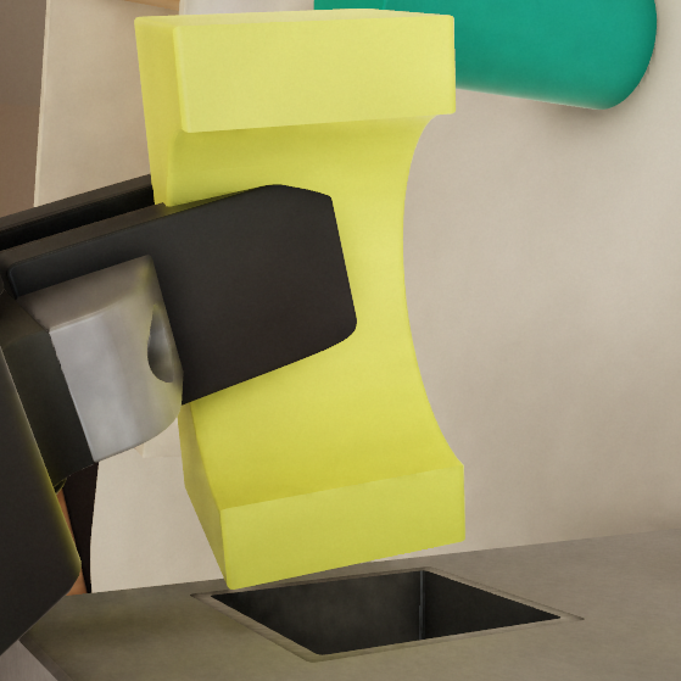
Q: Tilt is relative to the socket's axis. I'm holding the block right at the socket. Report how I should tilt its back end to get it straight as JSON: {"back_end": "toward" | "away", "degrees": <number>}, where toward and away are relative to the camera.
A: {"back_end": "away", "degrees": 17}
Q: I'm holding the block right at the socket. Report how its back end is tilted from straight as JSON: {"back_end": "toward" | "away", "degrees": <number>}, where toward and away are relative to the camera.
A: {"back_end": "toward", "degrees": 17}
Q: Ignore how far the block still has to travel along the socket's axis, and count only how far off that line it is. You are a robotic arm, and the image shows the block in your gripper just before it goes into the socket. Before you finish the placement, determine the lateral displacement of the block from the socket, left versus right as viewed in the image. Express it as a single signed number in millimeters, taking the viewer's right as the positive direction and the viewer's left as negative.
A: -8 mm
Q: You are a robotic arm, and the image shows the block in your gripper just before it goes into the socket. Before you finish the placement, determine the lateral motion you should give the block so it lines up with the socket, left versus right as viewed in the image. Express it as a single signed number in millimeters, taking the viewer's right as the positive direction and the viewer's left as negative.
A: +8 mm
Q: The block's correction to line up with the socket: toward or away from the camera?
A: Toward
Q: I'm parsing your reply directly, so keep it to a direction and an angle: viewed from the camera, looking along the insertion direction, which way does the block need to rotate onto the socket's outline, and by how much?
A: counterclockwise 11°
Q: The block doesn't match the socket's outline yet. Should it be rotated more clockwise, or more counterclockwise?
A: It should be rotated more counterclockwise.
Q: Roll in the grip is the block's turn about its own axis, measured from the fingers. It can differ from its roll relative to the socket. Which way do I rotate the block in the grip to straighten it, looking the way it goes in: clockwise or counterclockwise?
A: counterclockwise
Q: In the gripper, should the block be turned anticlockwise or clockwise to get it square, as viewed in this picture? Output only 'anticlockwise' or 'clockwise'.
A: anticlockwise
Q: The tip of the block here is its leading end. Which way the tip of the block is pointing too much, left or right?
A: It points too much to the right.
